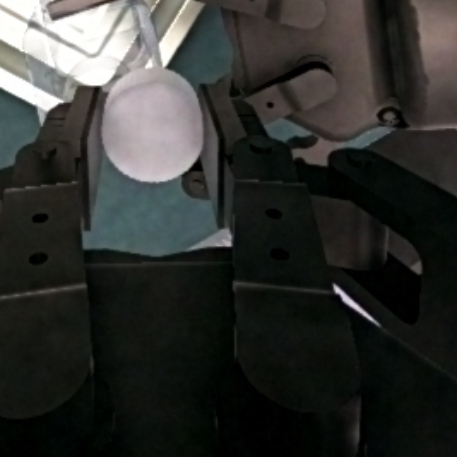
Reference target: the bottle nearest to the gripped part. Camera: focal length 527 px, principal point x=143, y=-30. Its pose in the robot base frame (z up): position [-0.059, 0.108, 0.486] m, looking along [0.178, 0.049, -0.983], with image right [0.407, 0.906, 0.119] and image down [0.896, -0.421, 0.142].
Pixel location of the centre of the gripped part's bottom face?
x=152, y=113
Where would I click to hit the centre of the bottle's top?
x=99, y=86
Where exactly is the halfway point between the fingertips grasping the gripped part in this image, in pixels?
x=151, y=125
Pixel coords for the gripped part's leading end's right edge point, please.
x=199, y=104
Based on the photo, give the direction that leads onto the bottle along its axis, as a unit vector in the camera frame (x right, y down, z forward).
[-0.12, -0.14, 0.98]
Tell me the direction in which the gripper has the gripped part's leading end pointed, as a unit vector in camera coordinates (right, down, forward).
[0.00, -0.09, 1.00]
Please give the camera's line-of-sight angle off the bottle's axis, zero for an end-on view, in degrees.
21 degrees
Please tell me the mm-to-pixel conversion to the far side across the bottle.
2.8
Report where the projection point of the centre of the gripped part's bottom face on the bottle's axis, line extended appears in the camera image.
x=102, y=113
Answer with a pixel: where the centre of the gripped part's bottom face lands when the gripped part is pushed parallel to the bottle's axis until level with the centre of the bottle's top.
x=143, y=86
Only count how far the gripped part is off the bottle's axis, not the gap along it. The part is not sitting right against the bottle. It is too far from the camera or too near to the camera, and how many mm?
Too far from the camera, by 3.7 mm.
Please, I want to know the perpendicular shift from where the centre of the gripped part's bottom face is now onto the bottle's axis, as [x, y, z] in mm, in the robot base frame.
[-6.9, -13.5, 0.0]
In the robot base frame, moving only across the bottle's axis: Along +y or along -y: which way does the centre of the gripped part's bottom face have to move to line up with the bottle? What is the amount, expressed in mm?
-y, 13.5 mm
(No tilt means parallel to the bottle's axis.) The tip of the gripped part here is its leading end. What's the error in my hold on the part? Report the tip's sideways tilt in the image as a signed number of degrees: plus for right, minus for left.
6°
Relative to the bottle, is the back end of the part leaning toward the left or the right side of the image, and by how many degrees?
Toward the left side, 6 degrees
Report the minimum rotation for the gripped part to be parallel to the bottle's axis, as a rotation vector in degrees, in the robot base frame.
[-5, 6, 0]
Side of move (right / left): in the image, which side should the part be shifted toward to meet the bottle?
Left
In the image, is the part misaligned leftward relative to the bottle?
No
